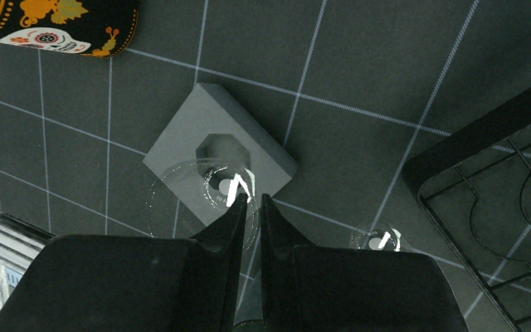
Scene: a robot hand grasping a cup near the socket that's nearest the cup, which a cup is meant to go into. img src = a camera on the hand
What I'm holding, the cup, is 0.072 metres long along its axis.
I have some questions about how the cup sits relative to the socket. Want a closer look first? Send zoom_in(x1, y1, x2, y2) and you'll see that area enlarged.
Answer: zoom_in(100, 100, 300, 300)
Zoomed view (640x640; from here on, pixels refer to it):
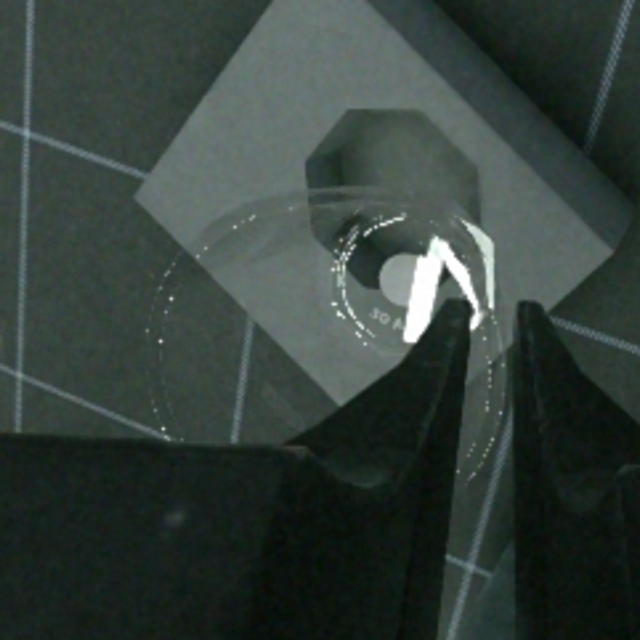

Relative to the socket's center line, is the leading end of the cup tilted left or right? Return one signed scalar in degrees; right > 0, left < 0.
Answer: -12

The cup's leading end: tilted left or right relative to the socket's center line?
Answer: left

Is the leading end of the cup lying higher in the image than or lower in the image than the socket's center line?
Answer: lower

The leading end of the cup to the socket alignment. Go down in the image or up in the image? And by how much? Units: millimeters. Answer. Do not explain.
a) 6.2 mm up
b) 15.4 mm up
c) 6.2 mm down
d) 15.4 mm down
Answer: b

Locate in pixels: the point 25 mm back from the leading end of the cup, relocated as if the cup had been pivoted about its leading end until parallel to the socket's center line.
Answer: (368, 310)

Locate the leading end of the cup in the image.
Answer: (412, 274)

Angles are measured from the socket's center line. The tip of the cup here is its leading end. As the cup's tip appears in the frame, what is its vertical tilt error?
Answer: Tip tilted down

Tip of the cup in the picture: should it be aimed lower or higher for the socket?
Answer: higher

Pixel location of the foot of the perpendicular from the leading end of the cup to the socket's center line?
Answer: (371, 214)

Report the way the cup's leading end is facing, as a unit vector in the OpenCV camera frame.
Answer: [0.07, -0.16, 0.98]

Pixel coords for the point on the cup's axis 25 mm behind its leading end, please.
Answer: (388, 300)

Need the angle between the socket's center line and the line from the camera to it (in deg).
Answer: 30

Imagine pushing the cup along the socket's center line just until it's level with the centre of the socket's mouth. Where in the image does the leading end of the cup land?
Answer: (430, 259)
